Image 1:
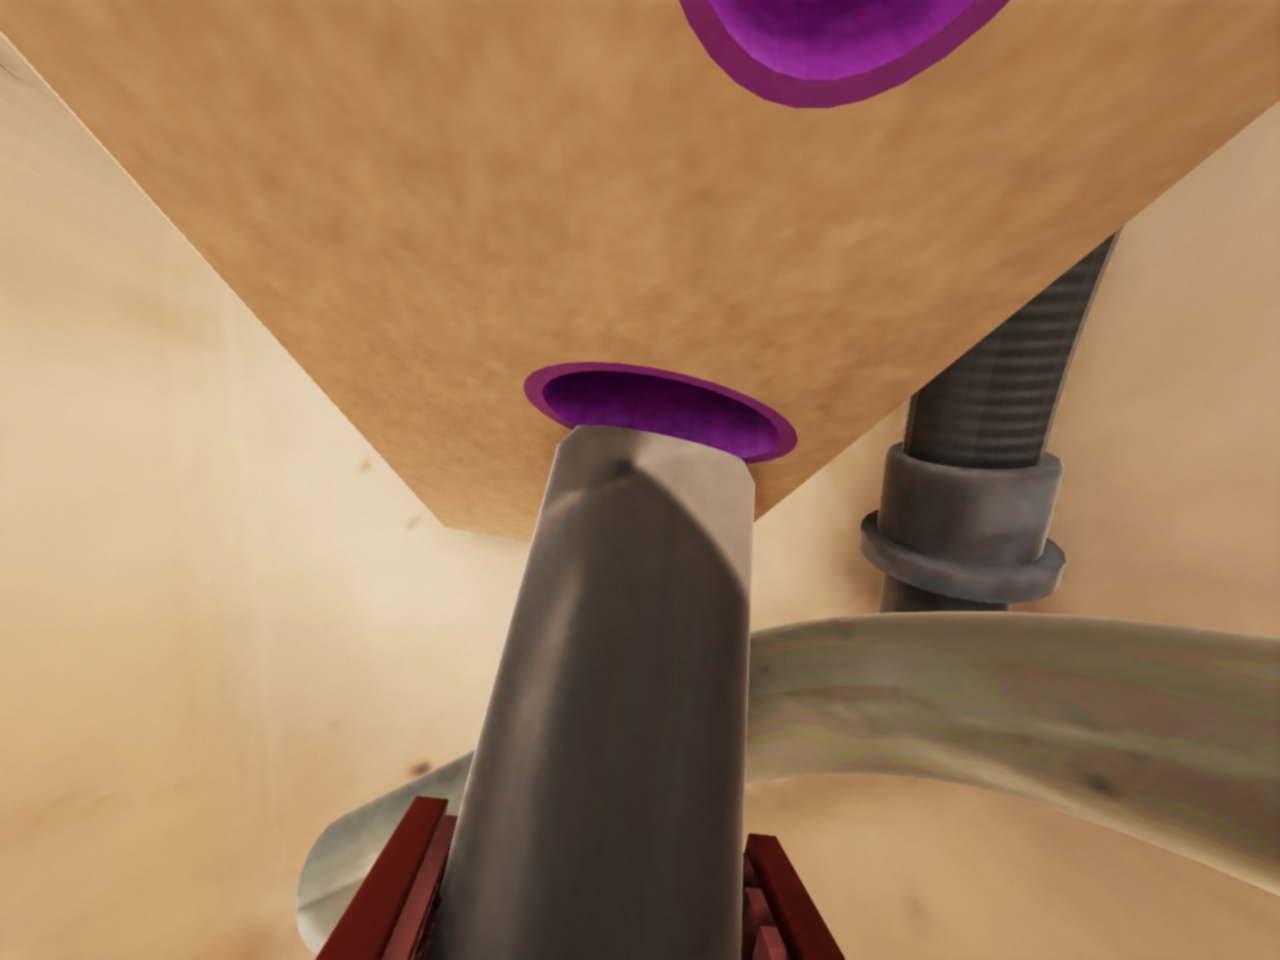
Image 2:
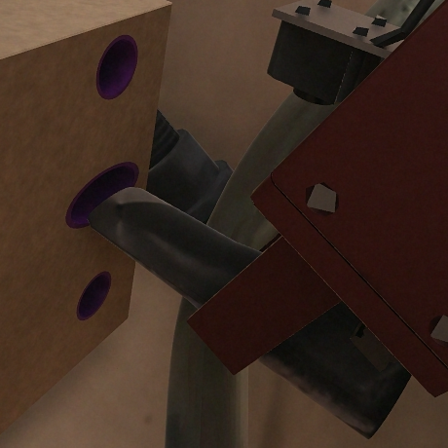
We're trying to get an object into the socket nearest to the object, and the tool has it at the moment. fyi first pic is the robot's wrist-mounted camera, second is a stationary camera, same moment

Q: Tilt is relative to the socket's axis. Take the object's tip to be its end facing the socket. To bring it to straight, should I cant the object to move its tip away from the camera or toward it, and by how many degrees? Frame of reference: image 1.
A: Tip away from the camera, 7°

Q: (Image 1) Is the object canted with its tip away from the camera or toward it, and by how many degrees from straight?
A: Tip toward the camera, 7°

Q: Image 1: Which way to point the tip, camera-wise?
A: Away from the camera.

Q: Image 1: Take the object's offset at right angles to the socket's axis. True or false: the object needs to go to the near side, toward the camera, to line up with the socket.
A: True

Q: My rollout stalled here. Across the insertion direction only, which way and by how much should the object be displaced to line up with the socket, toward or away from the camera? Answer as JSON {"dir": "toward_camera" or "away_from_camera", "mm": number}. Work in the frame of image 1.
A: {"dir": "toward_camera", "mm": 3}
